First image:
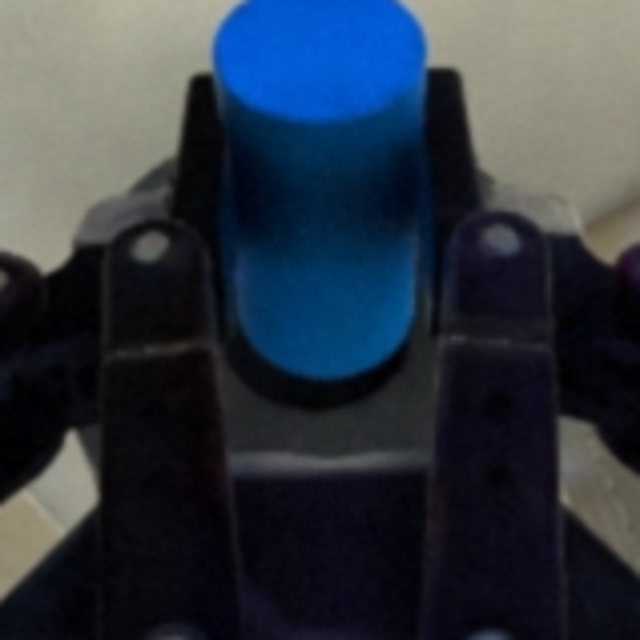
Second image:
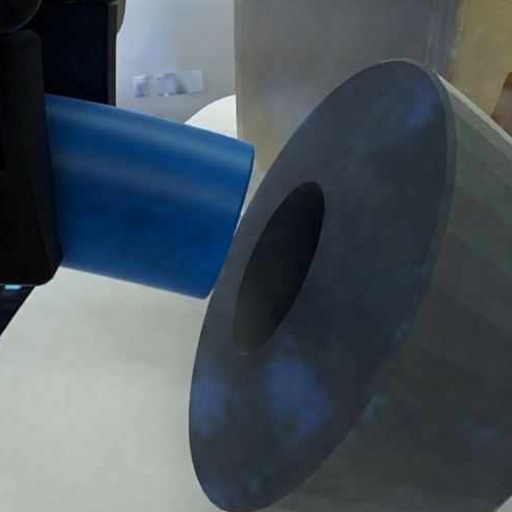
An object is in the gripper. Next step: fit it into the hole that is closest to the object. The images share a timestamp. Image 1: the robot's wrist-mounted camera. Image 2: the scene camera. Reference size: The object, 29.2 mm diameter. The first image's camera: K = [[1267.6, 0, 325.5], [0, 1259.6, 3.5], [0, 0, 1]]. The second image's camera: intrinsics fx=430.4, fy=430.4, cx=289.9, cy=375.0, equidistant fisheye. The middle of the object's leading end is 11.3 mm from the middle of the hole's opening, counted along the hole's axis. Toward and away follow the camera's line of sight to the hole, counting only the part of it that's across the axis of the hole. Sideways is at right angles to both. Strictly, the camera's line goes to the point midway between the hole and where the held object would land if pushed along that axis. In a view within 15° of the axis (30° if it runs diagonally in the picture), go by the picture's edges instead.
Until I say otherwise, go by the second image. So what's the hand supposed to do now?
Swing the object's rear end 6 degrees toward the top of the picture and 3 degrees to the near side, pivoting on its leading end. Shift the object 4 mm toward the bottom of the picture. Then slide it straight in.
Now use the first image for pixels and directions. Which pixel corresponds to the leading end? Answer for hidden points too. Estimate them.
(326, 303)
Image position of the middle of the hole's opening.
(315, 315)
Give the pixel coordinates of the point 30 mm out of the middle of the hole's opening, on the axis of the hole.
(313, 224)
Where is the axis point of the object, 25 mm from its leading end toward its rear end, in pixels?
(323, 207)
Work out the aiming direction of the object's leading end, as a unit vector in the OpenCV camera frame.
[0.02, 0.75, 0.66]
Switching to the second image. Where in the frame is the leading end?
(226, 221)
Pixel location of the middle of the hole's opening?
(272, 265)
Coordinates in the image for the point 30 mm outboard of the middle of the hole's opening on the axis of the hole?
(119, 206)
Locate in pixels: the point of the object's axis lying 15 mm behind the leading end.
(145, 200)
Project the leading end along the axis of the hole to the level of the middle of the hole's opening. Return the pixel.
(282, 245)
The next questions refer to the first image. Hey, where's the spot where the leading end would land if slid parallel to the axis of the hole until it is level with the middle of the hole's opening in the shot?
(326, 335)
